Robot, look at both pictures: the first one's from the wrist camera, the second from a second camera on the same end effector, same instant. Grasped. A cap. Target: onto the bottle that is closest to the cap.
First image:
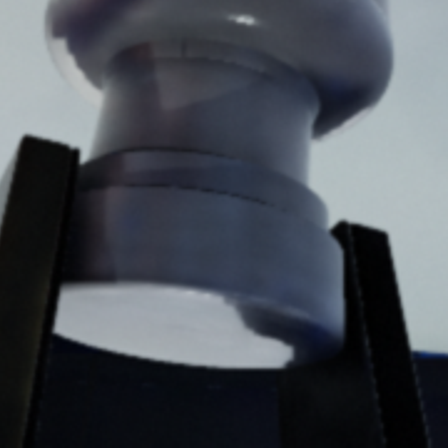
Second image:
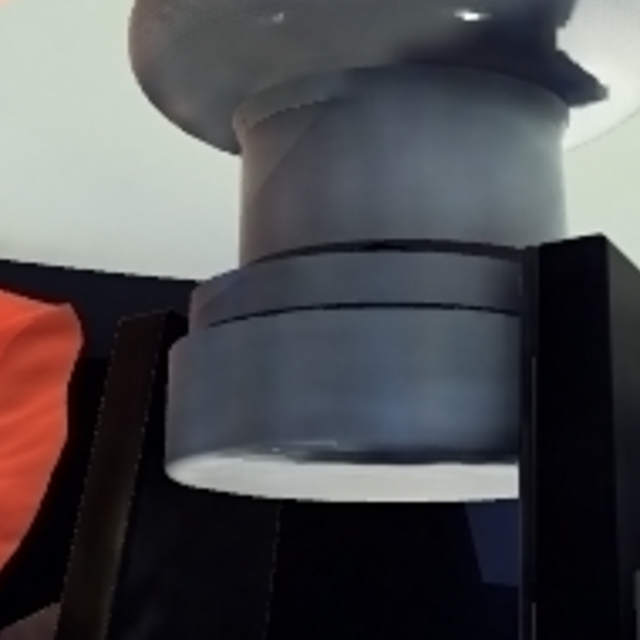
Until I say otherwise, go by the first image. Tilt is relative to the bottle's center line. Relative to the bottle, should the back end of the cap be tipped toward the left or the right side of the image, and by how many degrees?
Toward the left side, 1.8 degrees

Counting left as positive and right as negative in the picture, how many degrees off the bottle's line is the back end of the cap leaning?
-1.8°

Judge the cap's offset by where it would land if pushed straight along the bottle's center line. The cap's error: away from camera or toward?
Toward the camera.

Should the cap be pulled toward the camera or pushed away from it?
pushed
